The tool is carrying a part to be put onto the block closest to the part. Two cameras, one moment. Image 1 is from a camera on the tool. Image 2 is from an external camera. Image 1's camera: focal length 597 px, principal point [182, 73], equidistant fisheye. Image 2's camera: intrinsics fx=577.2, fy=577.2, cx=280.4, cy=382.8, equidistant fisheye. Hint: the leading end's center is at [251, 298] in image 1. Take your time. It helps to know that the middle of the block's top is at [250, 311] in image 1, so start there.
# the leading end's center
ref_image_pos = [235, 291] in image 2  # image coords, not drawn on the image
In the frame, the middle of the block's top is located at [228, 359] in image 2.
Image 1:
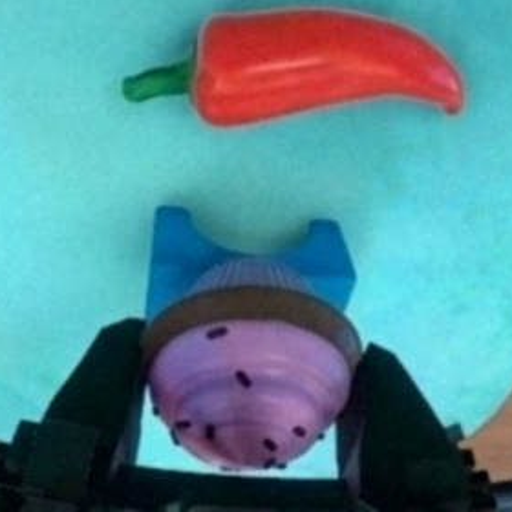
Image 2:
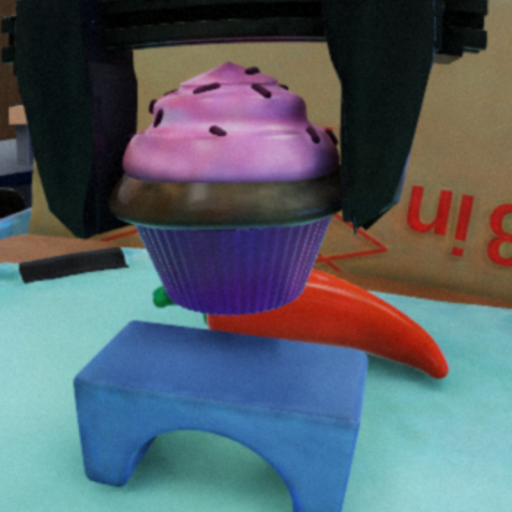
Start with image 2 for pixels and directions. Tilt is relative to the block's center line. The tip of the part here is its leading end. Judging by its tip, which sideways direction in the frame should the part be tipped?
Left
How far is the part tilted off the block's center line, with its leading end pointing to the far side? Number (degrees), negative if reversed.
0
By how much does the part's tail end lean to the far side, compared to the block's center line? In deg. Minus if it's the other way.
0
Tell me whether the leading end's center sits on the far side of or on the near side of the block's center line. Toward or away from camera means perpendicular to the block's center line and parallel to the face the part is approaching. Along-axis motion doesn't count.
far side
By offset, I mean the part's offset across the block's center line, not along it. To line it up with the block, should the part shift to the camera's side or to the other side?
the camera's side
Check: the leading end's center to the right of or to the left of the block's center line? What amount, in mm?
1.1 mm right
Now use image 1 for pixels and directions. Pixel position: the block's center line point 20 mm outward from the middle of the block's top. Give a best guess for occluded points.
[254, 363]
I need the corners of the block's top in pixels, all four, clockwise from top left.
[154, 263], [359, 279], [332, 349], [146, 337]
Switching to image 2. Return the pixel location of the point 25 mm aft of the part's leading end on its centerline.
[232, 181]
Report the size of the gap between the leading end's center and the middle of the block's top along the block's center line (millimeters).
9.7
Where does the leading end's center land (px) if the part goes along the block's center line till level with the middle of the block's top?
[234, 329]
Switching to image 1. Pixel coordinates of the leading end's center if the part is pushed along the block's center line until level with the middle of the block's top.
[249, 274]
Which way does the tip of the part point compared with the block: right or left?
Right
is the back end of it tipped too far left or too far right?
left
